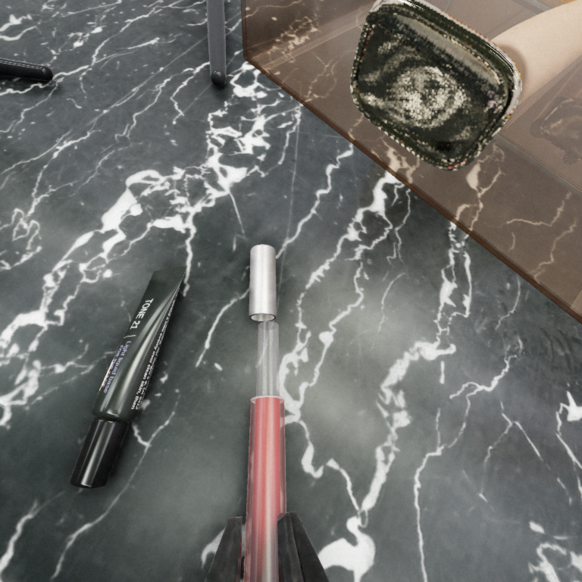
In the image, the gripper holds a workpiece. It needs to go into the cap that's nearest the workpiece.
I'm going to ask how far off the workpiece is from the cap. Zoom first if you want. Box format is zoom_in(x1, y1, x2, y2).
zoom_in(210, 300, 330, 420)
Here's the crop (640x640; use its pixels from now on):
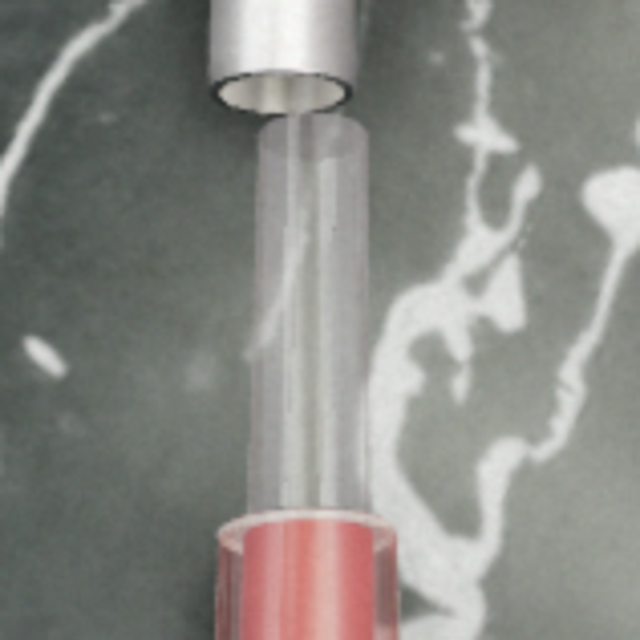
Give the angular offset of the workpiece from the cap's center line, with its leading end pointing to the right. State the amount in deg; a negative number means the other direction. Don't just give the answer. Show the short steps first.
Leading end at (313, 137)
30 mm back along its center line: (309, 450)
If it were straight, that would be at (313, 461)
The difference has a component of 4.4 px to the left
At about 11.43 px/mm, that's 4.4 / 11.43 = 0.4 mm
Its rear end leans asin(0.4 / 30) = 1° that way, so its leading end points to the right
So: 1
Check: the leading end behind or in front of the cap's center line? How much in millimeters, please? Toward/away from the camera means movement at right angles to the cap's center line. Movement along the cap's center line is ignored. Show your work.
Leading end at (313, 137), cap at (282, 94)
Gap along the axis ≈ 3.5 mm
Pushed straight in, it lands at (313, 101)
Its miss has a component of 7.7 px away from the viewer
Scale that way ≈ 3.2 px/mm
Offset = 7.7 / 3.2 = 2.4 mm
So: Behind, 2.4 mm
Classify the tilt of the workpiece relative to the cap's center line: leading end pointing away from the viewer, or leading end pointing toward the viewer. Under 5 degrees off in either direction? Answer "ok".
Away
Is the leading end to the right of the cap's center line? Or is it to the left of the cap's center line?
Right
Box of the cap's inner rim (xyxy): [220, 74, 344, 112]
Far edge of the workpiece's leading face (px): (312, 160)
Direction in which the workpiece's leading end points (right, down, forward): [-0.03, -0.84, 0.54]
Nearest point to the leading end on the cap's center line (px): (282, 129)
